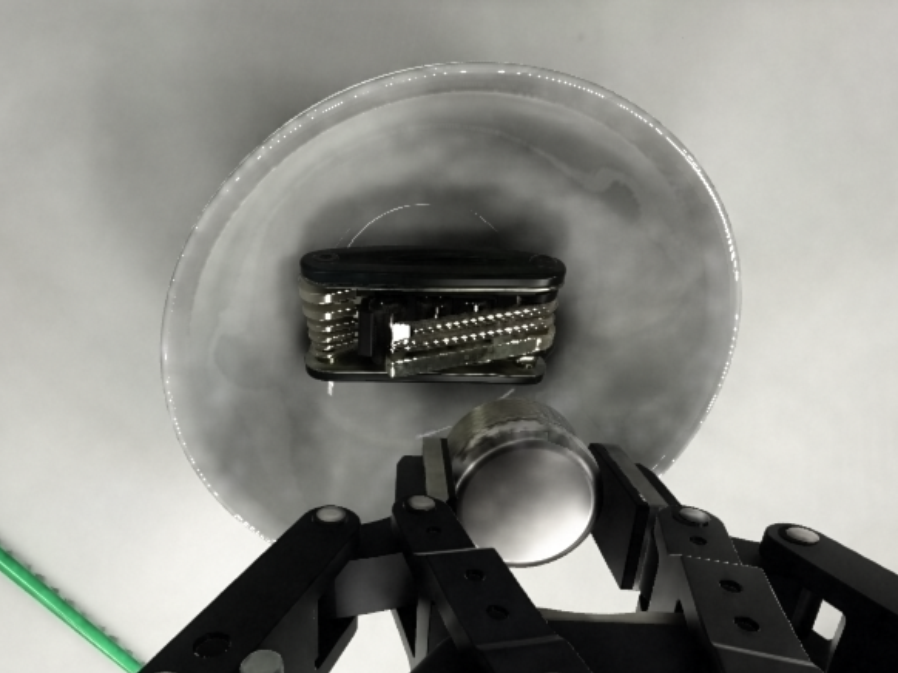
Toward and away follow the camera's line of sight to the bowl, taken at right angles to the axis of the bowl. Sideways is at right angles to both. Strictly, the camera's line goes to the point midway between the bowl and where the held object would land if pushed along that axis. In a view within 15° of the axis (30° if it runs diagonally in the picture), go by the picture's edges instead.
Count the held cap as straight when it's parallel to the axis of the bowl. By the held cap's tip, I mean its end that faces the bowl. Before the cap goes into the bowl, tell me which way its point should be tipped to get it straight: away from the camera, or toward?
Toward
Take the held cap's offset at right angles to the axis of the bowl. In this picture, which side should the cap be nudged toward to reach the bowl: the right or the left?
It should be nudged toward the left.
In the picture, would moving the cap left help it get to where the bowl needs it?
Yes
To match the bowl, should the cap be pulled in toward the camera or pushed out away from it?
Pulled in
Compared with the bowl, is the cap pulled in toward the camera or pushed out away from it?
Pushed out
